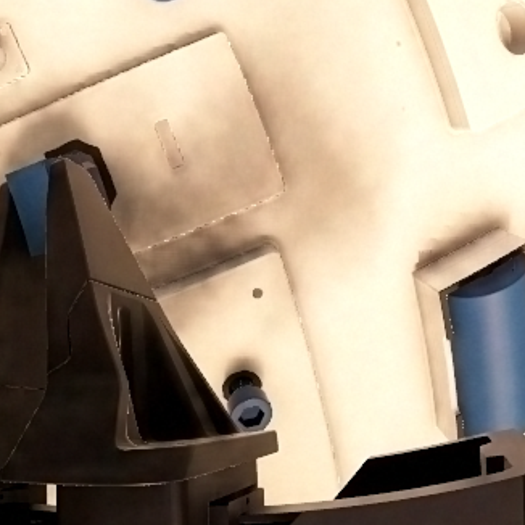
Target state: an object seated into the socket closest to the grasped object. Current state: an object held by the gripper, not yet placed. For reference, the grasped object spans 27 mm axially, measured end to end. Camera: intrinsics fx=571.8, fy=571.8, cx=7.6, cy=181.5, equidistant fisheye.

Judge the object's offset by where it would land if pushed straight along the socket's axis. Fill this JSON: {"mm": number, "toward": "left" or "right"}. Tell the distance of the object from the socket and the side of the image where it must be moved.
{"mm": 3.3, "toward": "left"}
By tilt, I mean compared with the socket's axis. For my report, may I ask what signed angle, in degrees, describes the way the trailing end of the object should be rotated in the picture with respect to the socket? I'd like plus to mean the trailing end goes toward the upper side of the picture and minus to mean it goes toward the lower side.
+2.0°
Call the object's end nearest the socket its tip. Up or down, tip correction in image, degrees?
Down 2.0°
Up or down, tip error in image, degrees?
Up 2.0°
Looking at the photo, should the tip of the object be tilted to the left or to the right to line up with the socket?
To the left.
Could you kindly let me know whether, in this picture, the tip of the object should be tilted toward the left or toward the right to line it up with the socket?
The tip should be tilted toward the left.
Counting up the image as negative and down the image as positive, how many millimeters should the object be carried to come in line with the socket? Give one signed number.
-1.8 mm
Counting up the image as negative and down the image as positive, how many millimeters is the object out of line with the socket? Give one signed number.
+1.8 mm
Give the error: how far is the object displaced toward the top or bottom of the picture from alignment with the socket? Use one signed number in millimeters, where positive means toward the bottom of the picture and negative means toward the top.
+1.8 mm
